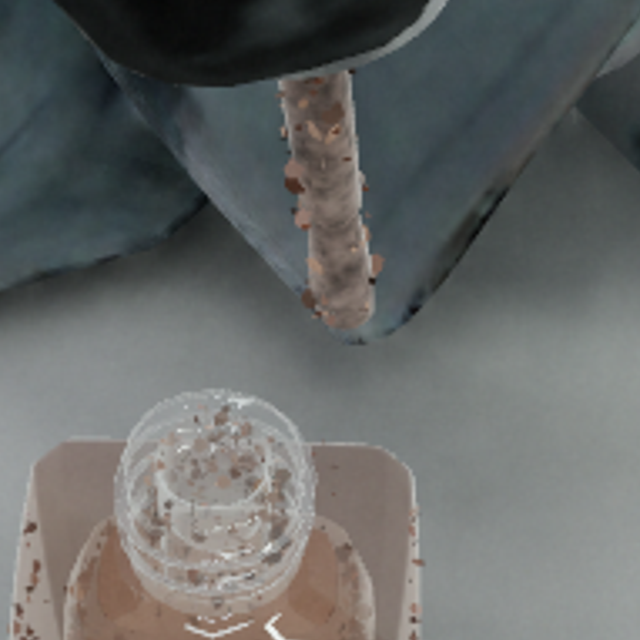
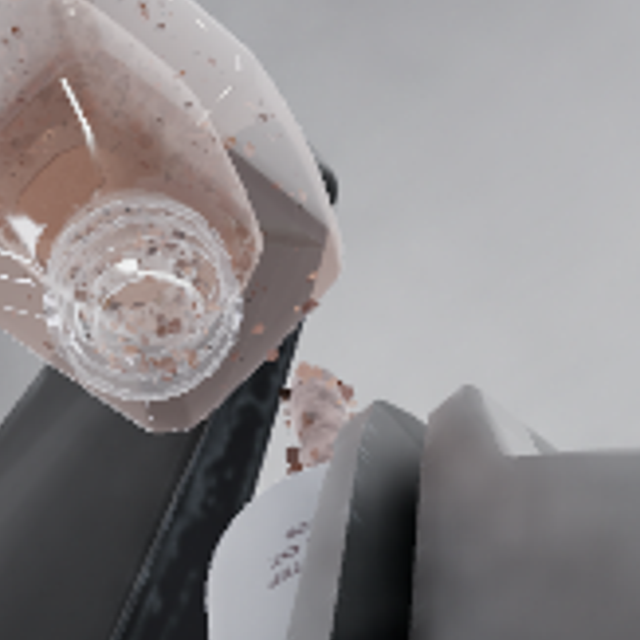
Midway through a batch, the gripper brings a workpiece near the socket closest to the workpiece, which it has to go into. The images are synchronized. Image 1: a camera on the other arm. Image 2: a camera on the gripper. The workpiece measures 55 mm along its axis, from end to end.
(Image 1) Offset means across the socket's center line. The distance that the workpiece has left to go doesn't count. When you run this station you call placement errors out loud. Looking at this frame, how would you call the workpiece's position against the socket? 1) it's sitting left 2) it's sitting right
2
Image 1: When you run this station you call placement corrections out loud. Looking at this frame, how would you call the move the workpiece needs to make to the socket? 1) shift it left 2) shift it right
1
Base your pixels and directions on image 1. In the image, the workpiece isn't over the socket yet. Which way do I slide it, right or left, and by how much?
Left, 7.0 mm
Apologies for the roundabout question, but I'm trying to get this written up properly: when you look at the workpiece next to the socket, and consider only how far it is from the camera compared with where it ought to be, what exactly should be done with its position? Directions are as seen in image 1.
Move it closer to the camera
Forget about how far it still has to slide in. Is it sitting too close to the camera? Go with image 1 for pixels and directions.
No
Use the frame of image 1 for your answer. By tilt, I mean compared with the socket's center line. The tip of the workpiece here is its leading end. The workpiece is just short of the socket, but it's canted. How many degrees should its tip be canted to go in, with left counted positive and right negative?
+7.9°
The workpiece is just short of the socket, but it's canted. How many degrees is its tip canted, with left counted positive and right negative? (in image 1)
-7.9°
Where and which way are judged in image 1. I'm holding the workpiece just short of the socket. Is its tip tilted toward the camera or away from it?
Away from the camera.
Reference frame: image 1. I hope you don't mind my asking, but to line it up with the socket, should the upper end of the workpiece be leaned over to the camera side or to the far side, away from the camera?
Far side
